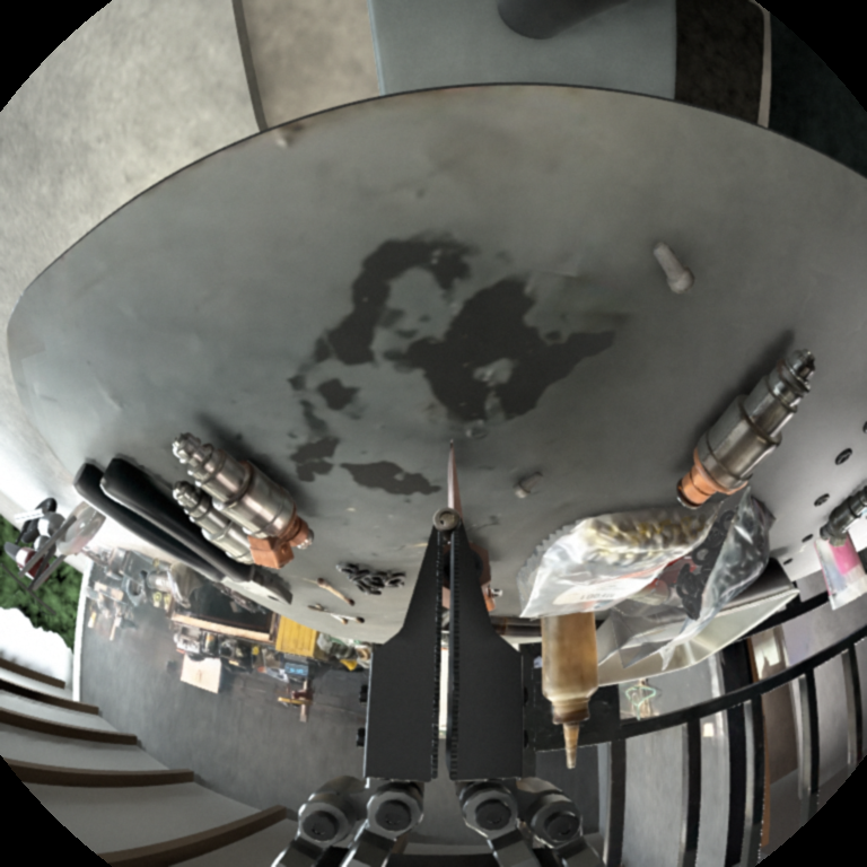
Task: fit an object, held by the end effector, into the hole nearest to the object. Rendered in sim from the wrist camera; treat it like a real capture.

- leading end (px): [451, 536]
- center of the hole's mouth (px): [461, 566]
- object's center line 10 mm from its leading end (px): [448, 525]
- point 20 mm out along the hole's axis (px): [471, 535]
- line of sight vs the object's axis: 17°
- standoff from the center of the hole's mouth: 1.2 mm
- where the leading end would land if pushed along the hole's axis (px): [451, 538]

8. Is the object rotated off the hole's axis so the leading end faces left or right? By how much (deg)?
7° right

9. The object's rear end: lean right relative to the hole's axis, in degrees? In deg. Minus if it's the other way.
-7

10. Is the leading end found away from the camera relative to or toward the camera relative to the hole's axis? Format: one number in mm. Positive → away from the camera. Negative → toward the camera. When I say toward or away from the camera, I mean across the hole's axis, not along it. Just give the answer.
7.0

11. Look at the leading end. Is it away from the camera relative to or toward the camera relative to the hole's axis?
away

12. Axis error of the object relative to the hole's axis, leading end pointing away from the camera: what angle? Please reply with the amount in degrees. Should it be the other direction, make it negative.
10

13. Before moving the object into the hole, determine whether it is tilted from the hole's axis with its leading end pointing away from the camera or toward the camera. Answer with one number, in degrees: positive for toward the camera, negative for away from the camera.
-10
